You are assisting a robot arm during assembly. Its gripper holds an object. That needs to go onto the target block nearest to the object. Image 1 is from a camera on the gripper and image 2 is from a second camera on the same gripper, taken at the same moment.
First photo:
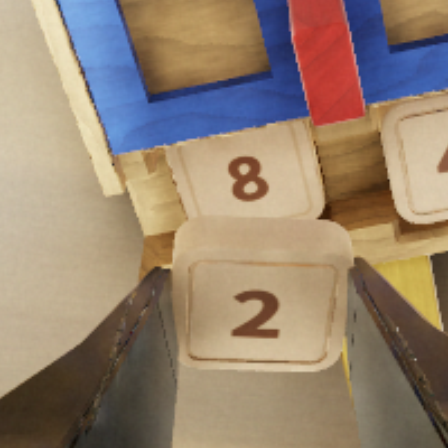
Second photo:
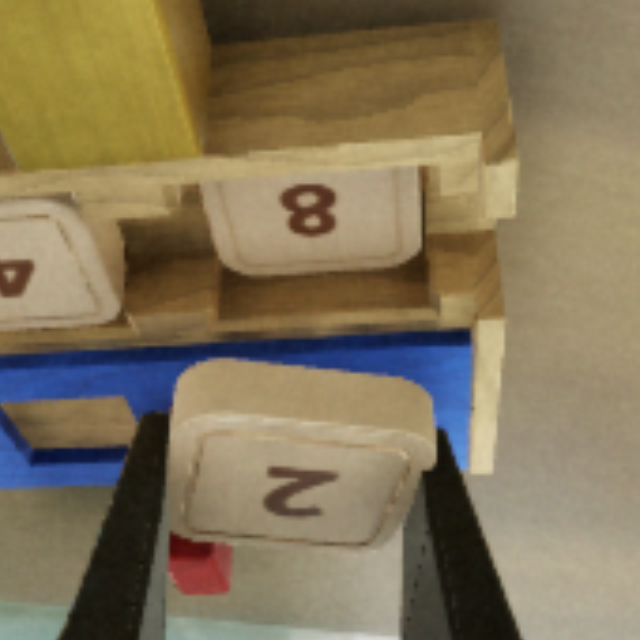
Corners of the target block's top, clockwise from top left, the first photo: [156, 132], [302, 102], [330, 221], [194, 247]

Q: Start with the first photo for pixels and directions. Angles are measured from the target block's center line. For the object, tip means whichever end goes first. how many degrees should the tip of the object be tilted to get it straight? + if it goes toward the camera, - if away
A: -5°

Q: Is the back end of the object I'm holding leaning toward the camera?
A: No.
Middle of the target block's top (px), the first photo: [246, 178]
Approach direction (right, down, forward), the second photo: [0.02, -0.83, 0.56]
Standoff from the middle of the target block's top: 31.7 mm
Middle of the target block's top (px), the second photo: [311, 211]
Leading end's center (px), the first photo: [259, 279]
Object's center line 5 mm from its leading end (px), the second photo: [291, 473]
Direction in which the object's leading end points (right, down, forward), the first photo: [-0.02, -0.56, 0.83]
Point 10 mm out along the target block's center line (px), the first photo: [245, 208]

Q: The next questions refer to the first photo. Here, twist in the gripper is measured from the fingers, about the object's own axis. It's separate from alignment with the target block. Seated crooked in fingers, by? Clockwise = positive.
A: +6°

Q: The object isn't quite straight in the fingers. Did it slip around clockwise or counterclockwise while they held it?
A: It slipped around clockwise, 6 degrees.

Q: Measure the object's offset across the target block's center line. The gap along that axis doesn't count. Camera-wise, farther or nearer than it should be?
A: Nearer

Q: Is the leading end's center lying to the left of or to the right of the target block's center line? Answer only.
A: Right

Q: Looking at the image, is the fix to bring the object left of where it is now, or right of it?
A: The fix is to bring it left.
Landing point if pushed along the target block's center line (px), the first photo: [257, 170]
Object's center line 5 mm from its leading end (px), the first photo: [259, 302]
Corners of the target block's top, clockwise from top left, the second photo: [183, 147], [418, 127], [423, 267], [224, 281]
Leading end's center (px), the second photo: [291, 435]
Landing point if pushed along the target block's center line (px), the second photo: [293, 219]

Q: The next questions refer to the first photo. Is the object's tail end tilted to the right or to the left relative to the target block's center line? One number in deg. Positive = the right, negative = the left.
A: 0

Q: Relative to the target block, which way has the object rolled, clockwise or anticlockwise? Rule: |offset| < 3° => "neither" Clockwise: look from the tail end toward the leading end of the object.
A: Clockwise
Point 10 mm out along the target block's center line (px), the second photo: [312, 274]
